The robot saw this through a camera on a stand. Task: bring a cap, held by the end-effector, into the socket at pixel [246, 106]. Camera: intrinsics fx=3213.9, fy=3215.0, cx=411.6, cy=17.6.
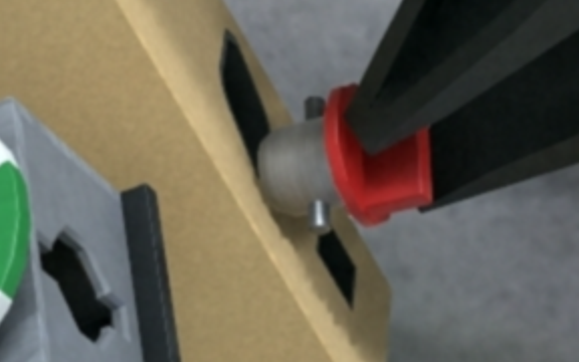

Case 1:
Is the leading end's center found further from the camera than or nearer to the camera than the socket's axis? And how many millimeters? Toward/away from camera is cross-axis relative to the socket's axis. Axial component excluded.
Nearer, 6.6 mm

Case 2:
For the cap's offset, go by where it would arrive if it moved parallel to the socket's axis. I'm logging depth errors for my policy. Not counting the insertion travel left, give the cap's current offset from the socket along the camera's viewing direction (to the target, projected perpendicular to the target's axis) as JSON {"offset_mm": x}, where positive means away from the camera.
{"offset_mm": -6.6}

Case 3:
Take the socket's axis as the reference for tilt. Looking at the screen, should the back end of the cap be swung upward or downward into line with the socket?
upward

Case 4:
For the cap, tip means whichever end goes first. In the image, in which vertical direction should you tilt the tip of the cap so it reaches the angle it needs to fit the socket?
Down

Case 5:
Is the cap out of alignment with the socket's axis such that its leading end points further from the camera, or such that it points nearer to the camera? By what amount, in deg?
Further, 5.2 degrees

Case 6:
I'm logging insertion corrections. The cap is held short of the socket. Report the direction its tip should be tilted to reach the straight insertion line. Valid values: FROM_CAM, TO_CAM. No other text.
TO_CAM

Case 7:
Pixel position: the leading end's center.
(273, 175)

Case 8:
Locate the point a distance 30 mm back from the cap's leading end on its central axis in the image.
(422, 140)

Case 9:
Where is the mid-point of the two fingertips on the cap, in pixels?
(377, 158)

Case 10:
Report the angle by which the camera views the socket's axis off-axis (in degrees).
72.7 degrees

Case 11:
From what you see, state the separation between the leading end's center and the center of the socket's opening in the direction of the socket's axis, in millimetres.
1.9 mm

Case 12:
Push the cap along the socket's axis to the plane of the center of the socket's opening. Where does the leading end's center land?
(264, 178)
